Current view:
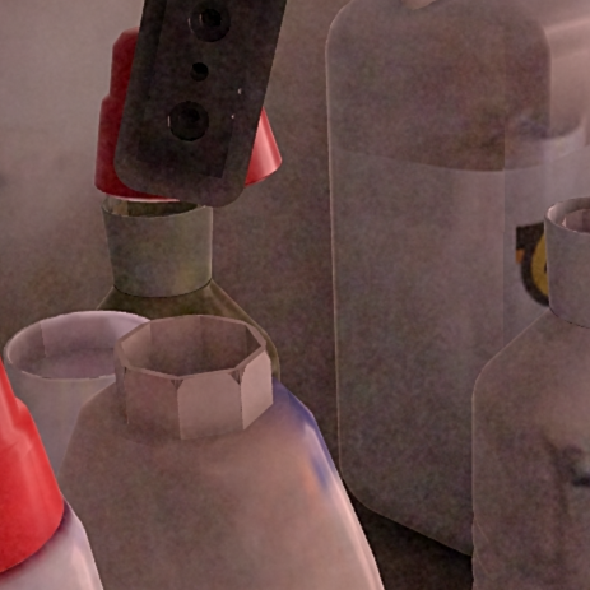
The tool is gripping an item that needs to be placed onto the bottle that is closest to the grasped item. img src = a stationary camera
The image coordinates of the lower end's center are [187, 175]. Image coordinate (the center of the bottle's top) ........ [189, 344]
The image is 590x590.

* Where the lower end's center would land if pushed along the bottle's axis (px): [196, 314]
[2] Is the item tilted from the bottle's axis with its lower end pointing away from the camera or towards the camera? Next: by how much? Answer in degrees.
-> Towards, 1°
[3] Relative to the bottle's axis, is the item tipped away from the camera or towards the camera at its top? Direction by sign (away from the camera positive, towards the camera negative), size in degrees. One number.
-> 1
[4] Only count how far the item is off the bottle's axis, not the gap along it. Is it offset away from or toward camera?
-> Away
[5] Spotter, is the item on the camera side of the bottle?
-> No
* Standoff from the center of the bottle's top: 28 mm
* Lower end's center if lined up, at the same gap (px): [179, 197]
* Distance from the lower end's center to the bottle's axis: 14 mm
